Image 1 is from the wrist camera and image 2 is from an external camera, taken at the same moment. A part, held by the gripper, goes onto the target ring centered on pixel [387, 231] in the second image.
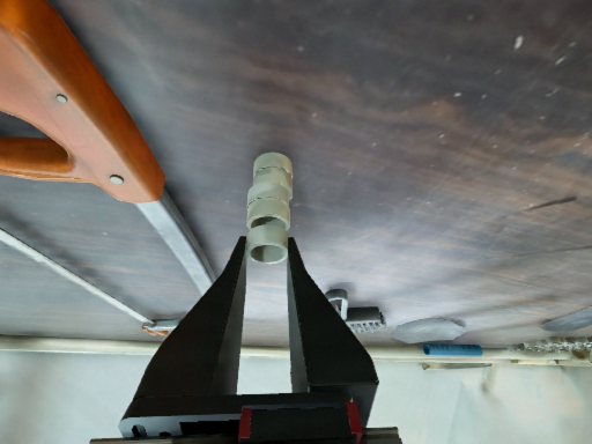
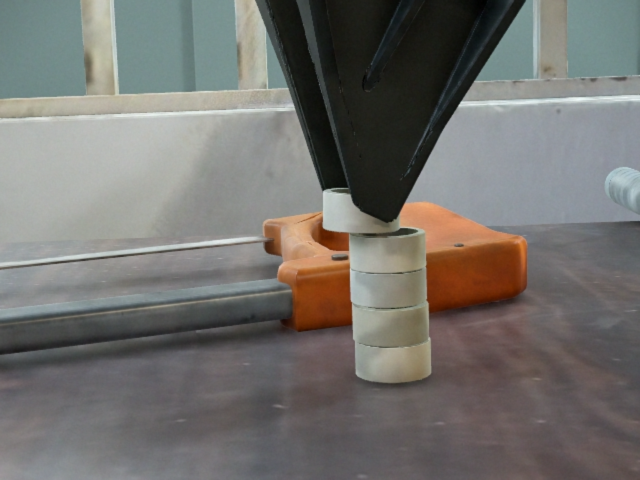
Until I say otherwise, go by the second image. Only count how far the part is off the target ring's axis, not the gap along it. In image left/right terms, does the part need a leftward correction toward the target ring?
No
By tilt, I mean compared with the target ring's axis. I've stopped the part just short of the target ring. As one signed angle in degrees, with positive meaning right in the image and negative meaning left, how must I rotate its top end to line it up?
-3°
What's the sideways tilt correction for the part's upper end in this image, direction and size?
Left, 3°
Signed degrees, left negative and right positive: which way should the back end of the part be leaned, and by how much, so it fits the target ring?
-3°
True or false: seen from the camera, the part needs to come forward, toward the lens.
False
